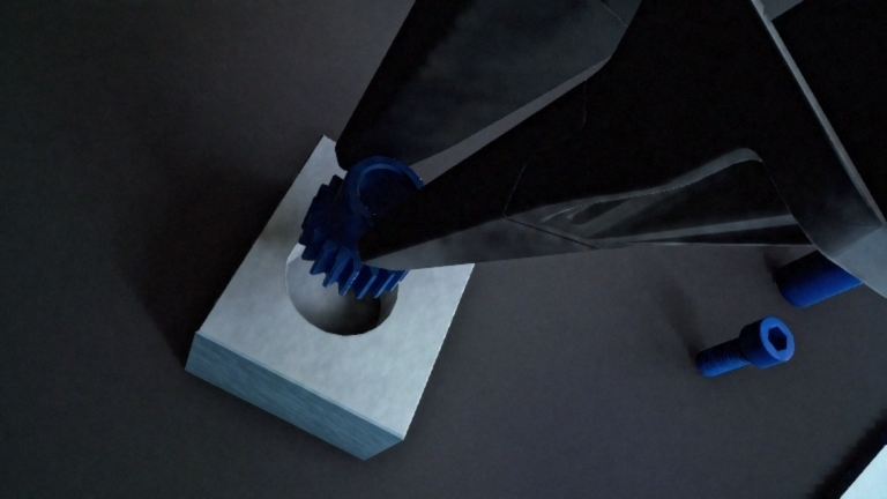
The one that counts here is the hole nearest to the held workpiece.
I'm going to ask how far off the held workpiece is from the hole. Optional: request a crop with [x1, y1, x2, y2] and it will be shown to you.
[210, 140, 450, 380]
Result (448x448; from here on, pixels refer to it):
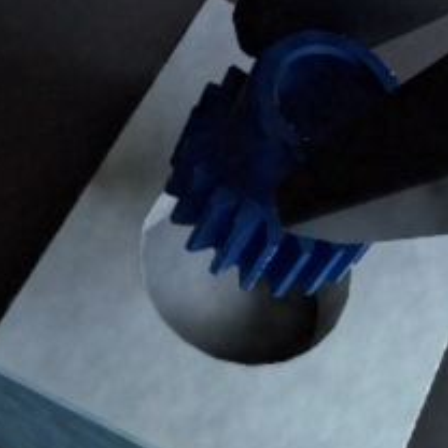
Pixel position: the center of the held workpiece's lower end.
(271, 200)
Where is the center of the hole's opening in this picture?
(248, 261)
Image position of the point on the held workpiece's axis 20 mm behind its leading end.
(332, 101)
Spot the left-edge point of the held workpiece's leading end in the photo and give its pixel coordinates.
(164, 181)
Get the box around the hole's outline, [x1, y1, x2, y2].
[139, 164, 350, 364]
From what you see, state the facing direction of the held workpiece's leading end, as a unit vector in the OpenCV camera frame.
[-0.39, 0.46, 0.80]
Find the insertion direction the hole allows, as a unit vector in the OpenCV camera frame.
[-0.39, 0.41, 0.83]
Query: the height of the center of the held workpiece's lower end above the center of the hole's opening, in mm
14.7 mm
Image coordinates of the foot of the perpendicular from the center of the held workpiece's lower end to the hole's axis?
(285, 209)
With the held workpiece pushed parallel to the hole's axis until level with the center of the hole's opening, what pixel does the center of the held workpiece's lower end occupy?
(234, 252)
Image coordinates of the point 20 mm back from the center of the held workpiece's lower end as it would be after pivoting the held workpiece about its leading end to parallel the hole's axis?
(332, 110)
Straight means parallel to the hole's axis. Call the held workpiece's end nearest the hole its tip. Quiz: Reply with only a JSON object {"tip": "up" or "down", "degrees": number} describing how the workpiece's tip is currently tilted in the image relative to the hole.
{"tip": "down", "degrees": 3.1}
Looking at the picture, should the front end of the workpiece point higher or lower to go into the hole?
higher
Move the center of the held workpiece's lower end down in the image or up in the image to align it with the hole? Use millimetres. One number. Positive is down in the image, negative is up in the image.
0.8
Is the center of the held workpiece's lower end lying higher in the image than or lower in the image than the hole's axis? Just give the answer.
Higher
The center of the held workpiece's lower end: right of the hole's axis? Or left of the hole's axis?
Left
